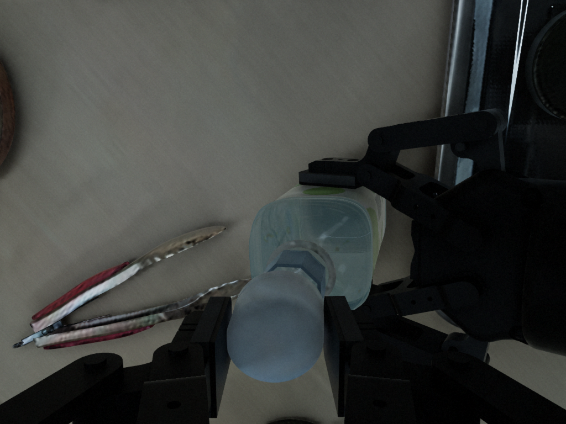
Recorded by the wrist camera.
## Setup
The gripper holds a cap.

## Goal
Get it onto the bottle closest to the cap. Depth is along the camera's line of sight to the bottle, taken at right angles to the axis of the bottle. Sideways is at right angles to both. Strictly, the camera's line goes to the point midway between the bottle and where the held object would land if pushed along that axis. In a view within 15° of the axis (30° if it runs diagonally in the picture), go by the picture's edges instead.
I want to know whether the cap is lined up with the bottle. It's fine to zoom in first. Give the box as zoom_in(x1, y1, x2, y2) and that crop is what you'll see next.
zoom_in(190, 190, 390, 390)
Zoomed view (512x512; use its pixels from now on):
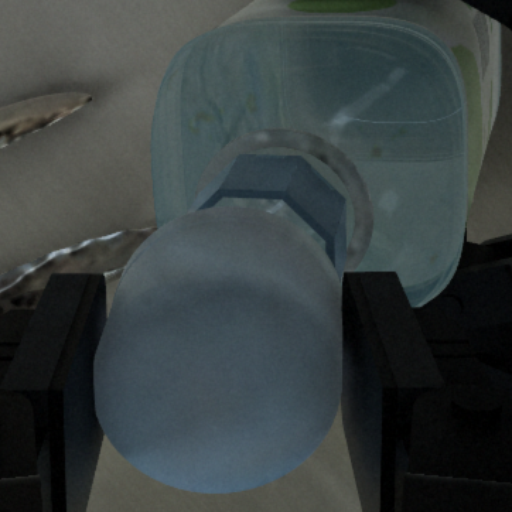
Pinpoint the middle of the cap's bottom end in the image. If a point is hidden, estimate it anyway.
(229, 309)
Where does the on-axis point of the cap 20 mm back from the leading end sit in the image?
(230, 391)
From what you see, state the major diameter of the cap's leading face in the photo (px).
228 px
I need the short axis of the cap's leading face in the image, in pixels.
202 px
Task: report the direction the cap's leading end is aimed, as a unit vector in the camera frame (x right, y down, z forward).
[-0.01, -0.30, 0.96]
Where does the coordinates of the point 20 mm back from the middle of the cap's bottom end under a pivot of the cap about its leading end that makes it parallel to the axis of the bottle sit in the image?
(197, 383)
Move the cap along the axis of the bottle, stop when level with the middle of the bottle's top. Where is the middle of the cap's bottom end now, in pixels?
(256, 246)
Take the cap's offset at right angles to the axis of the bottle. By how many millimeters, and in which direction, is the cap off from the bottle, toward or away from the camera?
3.1 mm toward the camera
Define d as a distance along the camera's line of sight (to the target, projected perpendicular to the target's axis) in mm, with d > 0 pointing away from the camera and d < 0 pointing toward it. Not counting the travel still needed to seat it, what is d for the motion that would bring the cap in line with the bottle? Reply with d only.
3.1
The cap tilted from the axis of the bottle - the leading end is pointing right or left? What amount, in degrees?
Left, 12°
